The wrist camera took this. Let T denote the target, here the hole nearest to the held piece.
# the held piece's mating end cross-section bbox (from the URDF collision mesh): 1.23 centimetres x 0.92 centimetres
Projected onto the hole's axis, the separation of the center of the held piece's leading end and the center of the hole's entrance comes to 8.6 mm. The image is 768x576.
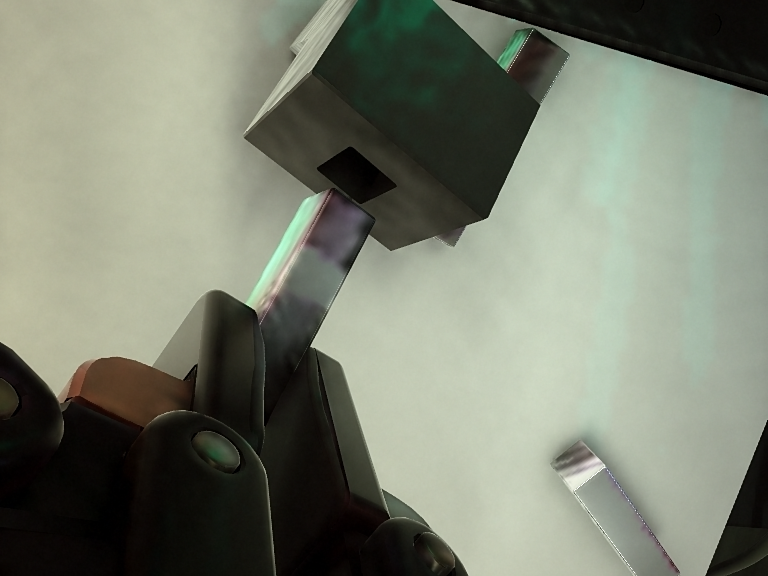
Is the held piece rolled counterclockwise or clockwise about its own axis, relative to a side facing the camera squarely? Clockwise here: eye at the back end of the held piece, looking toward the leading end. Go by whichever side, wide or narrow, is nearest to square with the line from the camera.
clockwise
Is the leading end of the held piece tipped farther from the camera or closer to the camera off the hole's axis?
closer
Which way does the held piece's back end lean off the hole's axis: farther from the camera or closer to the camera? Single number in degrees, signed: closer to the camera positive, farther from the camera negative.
-6
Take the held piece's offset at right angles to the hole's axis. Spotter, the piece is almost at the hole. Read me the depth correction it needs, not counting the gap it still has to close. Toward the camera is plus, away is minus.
-3.9 mm
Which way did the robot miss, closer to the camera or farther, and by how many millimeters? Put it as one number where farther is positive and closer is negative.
-3.9 mm
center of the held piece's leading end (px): (340, 208)
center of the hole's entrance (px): (355, 177)
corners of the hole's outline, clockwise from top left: (314, 168), (350, 145), (399, 185), (360, 204)
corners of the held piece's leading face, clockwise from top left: (303, 198), (333, 185), (379, 218), (345, 227)
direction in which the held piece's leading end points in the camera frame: [0.43, -0.86, 0.28]
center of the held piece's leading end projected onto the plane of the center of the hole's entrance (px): (363, 168)
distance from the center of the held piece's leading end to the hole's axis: 3.9 mm
